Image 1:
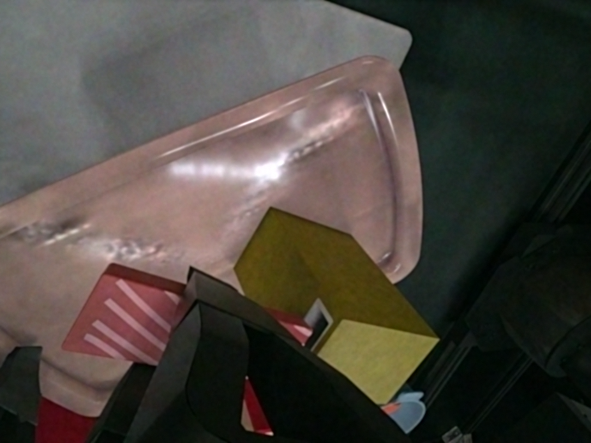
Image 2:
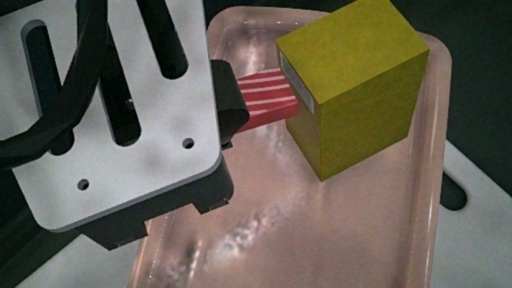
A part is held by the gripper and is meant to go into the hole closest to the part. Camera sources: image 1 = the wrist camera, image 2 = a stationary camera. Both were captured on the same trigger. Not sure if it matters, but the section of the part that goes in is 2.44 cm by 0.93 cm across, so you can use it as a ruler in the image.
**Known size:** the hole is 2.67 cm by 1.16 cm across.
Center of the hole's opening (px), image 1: (304, 338)
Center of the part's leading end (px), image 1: (291, 349)
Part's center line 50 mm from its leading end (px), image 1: (176, 324)
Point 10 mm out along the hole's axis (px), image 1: (283, 335)
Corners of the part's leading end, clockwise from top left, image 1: (302, 316), (314, 329), (280, 383), (269, 368)
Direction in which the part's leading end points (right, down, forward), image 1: [0.69, 0.33, 0.64]
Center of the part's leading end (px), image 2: (289, 90)
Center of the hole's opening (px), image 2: (296, 82)
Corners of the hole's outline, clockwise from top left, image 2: (281, 54), (311, 96), (311, 110), (283, 69)
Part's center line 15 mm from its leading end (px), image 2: (257, 100)
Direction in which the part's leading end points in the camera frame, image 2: [0.94, -0.32, 0.13]
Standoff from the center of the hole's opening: 6 mm
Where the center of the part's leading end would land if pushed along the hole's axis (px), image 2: (300, 84)
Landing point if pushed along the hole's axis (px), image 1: (303, 351)
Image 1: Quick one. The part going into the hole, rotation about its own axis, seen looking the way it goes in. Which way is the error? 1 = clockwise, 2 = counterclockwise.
2
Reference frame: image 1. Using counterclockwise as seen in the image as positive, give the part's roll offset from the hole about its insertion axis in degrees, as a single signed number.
9.3
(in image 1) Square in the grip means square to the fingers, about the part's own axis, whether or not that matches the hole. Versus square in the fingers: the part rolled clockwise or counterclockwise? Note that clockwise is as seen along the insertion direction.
Counterclockwise
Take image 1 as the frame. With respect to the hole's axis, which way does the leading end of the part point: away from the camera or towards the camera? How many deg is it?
Away, 7.6 deg
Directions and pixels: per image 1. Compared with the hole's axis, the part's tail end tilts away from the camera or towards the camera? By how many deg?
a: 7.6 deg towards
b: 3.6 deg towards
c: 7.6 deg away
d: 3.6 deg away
a
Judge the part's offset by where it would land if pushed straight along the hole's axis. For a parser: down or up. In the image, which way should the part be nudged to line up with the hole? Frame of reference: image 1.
up
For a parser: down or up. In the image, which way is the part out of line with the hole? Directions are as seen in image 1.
down
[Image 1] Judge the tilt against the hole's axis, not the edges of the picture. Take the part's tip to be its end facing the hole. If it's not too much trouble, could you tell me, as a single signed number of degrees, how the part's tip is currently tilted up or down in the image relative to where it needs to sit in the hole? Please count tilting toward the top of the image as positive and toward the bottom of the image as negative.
-3.0°
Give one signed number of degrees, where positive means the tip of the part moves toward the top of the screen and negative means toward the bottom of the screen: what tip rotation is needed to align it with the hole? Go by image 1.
3.0
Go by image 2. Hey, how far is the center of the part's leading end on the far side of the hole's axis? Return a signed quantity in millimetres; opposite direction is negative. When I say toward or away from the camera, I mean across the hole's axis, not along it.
-4
